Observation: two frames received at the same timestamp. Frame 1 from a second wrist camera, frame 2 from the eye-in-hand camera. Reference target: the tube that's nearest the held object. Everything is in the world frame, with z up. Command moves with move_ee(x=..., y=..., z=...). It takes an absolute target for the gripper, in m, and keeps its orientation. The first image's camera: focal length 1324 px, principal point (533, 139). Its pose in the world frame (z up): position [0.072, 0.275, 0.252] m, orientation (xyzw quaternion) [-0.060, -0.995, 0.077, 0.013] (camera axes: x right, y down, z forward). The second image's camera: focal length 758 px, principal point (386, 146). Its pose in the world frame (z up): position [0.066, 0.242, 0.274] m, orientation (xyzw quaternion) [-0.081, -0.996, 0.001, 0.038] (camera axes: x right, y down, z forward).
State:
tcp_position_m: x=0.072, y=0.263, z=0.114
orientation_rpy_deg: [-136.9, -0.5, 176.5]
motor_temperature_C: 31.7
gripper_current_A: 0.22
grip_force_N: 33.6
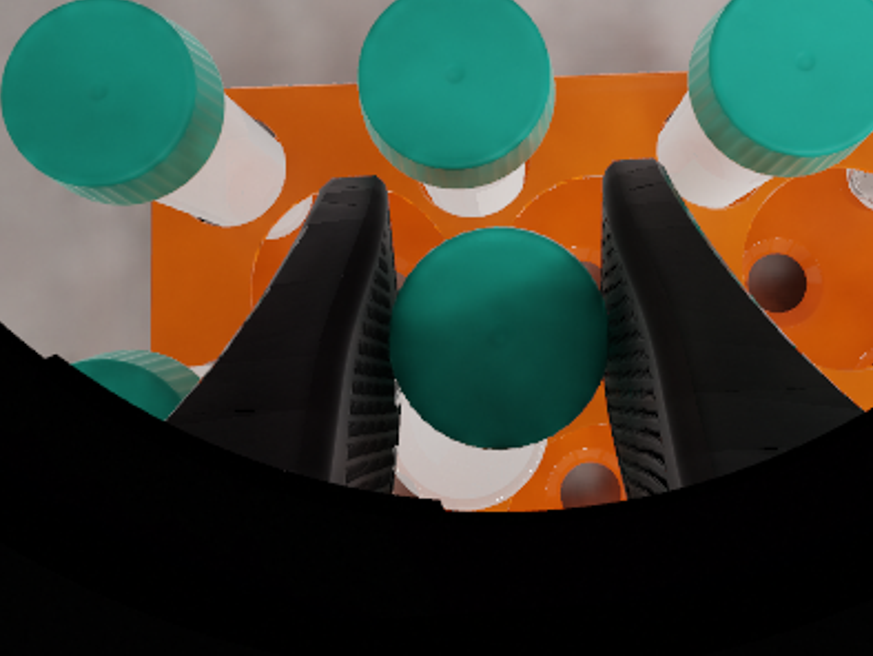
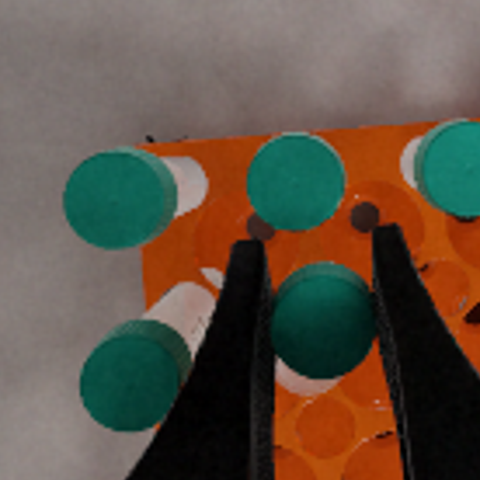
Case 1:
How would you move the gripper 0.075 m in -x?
move_ee(x=-0.003, y=0.263, z=0.114)
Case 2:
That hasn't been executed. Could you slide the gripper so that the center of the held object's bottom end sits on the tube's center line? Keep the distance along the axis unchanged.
move_ee(x=0.077, y=0.271, z=0.114)
